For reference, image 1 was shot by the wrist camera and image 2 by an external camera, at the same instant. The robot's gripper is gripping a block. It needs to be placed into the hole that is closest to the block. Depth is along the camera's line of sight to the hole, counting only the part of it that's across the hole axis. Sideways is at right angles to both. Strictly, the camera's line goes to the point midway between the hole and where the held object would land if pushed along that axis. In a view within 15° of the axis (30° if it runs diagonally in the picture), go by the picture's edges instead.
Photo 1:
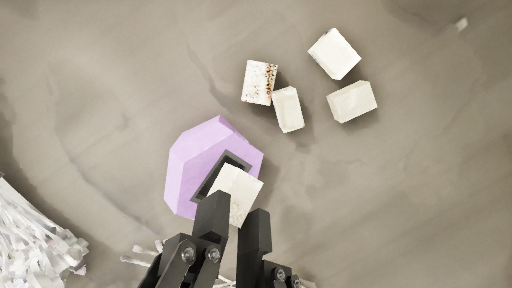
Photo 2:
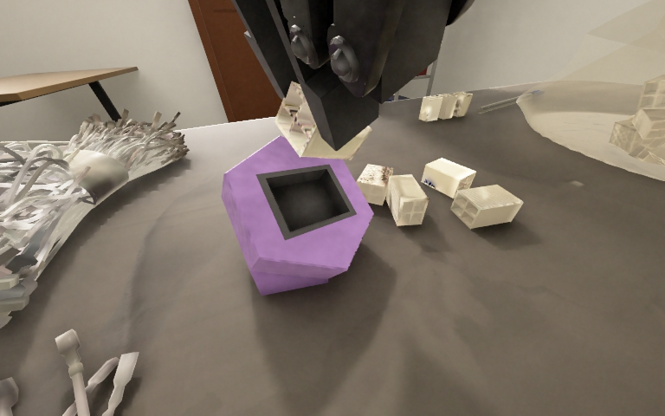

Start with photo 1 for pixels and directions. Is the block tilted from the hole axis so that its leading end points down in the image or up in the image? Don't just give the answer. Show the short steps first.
Leading end at (225, 190)
10 mm back along its center line: (236, 196)
If it were straight, that would be at (236, 201)
The difference has a component of 3.0 px up in the image
At about 2.13 px/mm, that's 3.0 / 2.13 = 1.4 mm
Its back end leans asin(1.4 / 10) = 8° that way, so its leading end points down in the image
Answer: Down
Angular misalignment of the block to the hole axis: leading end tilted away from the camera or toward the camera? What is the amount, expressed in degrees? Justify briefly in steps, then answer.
Leading end at (225, 190)
10 mm back along its center line: (236, 196)
If it were straight, that would be at (236, 201)
The difference has a component of 3.0 px toward the camera
At about 1.33 px/mm, that's 3.0 / 1.33 = 2.3 mm
Its back end leans asin(2.3 / 10) = 13° that way, so its leading end points away from the camera
Answer: Away, 13°
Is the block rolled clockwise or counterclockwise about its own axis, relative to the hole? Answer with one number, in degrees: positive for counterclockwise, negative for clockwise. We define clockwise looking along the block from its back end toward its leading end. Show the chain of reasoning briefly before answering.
Across its leading end, its midline runs from (214, 212) to (236, 169)
Matched to the hole, that would run from (214, 212) to (236, 169)
So it's rolled about 0°
Answer: 0
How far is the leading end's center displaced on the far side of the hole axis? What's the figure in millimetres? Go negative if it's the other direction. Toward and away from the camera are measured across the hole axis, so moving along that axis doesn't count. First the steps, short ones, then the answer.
Photo 1: leading end at (225, 190), hole at (223, 182)
Photo 2: leading end at (315, 142), hole at (310, 196)
Let g be the gap along the axis, d the offset away from photo 1's camera, and s the offset downward in photo 1
s ≈ 2.3 mm
In photo 1 it looks 3.9 mm out along the axis: 0.72 g + 0.69 d - 0.01 s = 3.9
In photo 2 it looks 15.7 mm out along the axis: 0.63 g - 0.54 d - 0.56 s = 15.7
Solving: g = 16.8 mm, d = -11.9 mm
Answer: -11.9
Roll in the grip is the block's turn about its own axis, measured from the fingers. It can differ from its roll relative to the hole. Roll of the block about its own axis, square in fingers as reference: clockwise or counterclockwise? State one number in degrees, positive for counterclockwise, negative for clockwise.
-1
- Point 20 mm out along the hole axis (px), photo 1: (242, 200)
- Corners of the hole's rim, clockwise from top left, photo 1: (225, 154), (248, 168), (221, 207), (195, 197)
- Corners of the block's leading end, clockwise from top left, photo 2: (274, 121), (325, 132), (350, 160), (300, 157)
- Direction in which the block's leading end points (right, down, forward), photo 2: [-0.50, 0.64, 0.58]
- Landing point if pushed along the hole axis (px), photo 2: (298, 171)
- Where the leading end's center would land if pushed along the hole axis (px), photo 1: (209, 174)
